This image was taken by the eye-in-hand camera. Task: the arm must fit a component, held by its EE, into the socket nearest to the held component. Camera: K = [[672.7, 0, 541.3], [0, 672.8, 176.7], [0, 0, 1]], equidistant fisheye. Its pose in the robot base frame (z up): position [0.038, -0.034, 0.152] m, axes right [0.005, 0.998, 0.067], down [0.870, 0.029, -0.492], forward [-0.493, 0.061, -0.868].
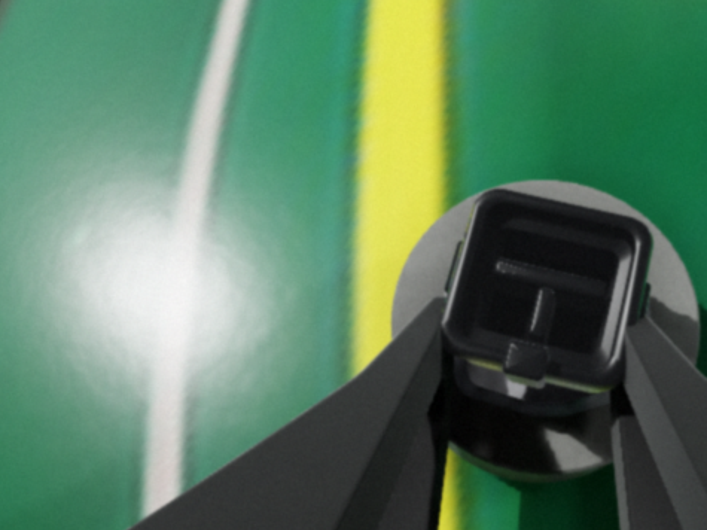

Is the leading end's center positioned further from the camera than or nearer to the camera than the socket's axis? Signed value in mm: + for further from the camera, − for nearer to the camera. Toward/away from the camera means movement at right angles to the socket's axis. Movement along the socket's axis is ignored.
-1
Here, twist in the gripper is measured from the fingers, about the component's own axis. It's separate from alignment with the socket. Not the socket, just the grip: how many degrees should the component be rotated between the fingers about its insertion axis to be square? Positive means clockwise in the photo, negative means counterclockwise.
-13°
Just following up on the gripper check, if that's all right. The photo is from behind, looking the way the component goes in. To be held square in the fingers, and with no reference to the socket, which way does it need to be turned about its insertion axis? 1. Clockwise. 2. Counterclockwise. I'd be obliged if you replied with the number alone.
2
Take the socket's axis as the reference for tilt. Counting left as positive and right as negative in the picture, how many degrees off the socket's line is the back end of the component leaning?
4°
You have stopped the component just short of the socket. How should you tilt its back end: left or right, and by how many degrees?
Right, 4°
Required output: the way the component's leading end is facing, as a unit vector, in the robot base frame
[-0.11, 0.09, -0.99]
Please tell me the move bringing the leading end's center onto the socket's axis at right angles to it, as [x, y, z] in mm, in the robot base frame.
[-0.7, 0.1, 0.0]
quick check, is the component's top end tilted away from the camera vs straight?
no
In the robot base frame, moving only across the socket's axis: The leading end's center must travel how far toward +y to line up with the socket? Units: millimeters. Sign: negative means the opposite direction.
0
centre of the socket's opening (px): (548, 316)
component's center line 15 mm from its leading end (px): (548, 296)
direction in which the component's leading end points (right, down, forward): [0.02, 0.39, 0.92]
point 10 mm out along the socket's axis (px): (552, 299)
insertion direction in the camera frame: [-0.07, 0.49, 0.87]
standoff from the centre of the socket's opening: 4 mm
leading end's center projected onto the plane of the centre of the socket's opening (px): (547, 319)
